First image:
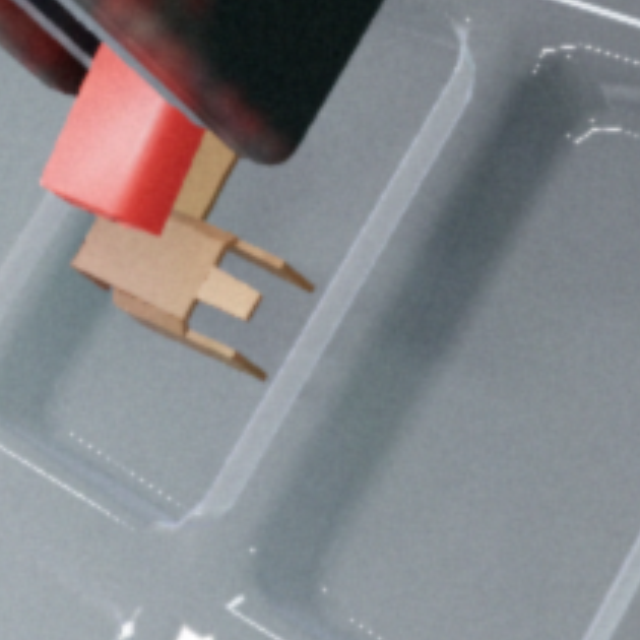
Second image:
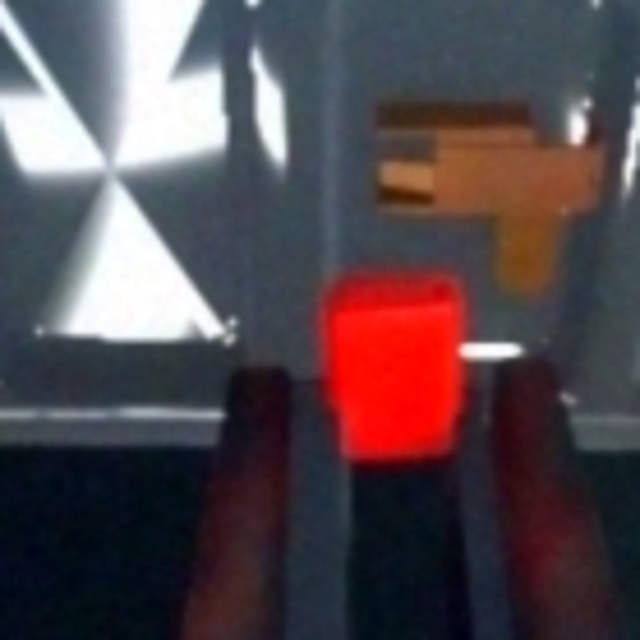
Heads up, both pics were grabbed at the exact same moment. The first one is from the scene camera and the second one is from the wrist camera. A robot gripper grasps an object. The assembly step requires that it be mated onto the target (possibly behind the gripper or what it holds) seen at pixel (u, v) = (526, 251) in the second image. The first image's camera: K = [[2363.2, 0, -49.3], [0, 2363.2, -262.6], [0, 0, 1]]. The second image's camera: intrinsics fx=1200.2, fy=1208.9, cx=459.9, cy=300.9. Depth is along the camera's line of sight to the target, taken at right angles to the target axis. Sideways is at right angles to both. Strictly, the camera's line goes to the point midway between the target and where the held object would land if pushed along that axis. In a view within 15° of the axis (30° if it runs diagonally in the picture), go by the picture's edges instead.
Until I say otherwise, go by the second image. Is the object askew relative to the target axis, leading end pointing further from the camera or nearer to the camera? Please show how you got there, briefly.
If it were straight, the object would be seen about 41° from end-on
It's seen about 34° from end-on
Its tail end leans 41 - 34 = 7° nearer to the camera, so its leading end points further from the camera
=> further

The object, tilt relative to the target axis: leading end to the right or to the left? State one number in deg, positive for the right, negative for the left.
-1

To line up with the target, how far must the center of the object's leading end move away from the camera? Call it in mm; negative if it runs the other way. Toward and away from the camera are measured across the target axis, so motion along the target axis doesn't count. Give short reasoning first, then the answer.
The second image: leading end at [393, 348], target at [526, 251]
The first image: leading end at [162, 136], target at [205, 157]
Let g be the gap along the axis, d the offset away from the second image's camera, and s the offset to the right in the second image
s ≈ -9.6 mm
In the second image it looks 4.4 mm out along the axis: 0.61 g + 0.79 d + 0.07 s = 4.4
In the first image it looks 0.6 mm across the axis (down is positive): -0.94 d + 0.34 s = 0.6
Solving: g = 13.6 mm, d = -4.1 mm
=> 4.1
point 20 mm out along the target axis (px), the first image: [14, 2]
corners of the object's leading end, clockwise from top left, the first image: [155, 34], [249, 62], [170, 246], [78, 208]
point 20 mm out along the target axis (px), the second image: [561, 451]
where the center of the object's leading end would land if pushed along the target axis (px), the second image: [388, 220]
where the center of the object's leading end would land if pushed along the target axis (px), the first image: [293, 242]
